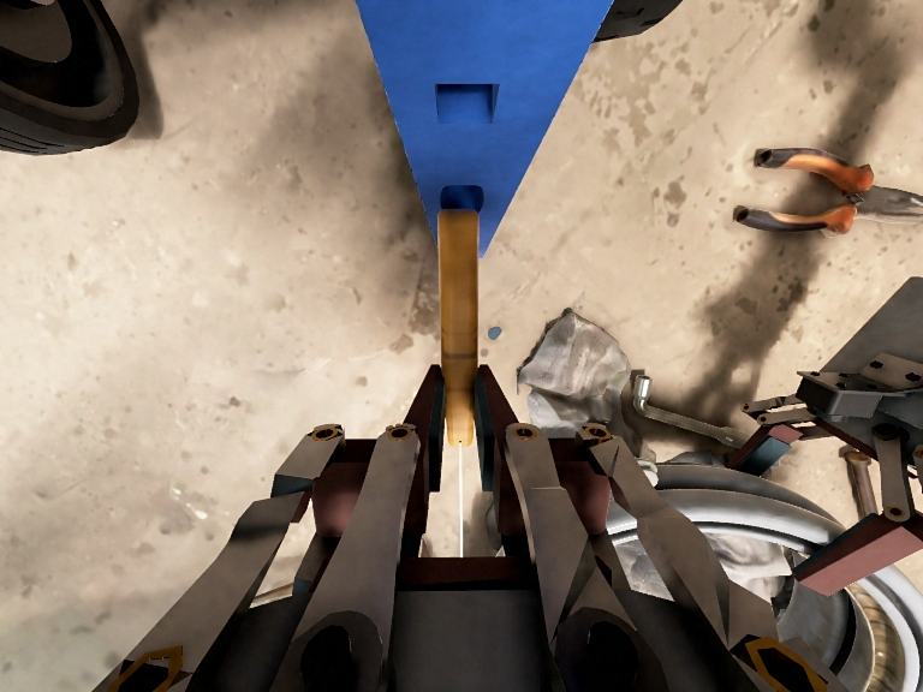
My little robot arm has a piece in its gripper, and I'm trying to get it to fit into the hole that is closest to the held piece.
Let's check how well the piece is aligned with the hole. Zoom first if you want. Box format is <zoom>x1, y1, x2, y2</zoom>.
<zoom>210, 120, 680, 590</zoom>
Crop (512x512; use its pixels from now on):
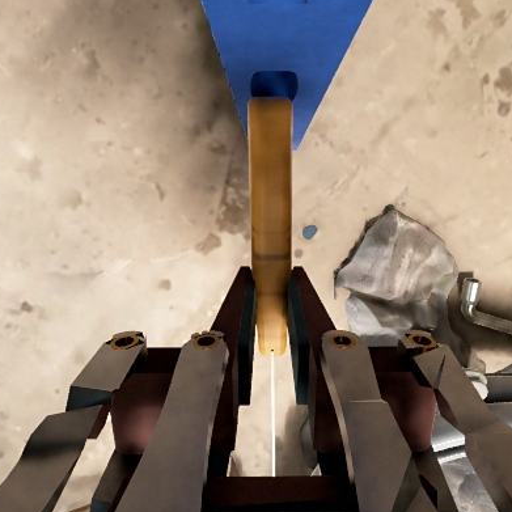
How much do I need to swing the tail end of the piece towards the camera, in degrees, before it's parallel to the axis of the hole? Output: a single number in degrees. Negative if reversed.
6
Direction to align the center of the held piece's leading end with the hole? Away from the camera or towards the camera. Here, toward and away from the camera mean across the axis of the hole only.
away
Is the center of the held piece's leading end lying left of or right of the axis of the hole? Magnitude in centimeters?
left, 0.16 cm
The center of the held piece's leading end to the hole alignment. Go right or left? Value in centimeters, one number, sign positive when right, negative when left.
0.16
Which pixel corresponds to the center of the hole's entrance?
(274, 90)
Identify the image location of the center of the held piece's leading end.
(269, 99)
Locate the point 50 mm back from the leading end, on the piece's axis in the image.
(271, 229)
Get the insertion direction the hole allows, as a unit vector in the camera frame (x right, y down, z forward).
[-0.01, -0.99, -0.13]
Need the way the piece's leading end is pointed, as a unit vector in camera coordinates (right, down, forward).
[-0.01, -0.97, -0.24]
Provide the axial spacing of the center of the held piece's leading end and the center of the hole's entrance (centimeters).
0.42 cm
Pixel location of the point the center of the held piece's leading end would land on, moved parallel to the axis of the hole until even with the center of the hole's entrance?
(269, 87)
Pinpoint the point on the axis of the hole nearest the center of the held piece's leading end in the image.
(274, 102)
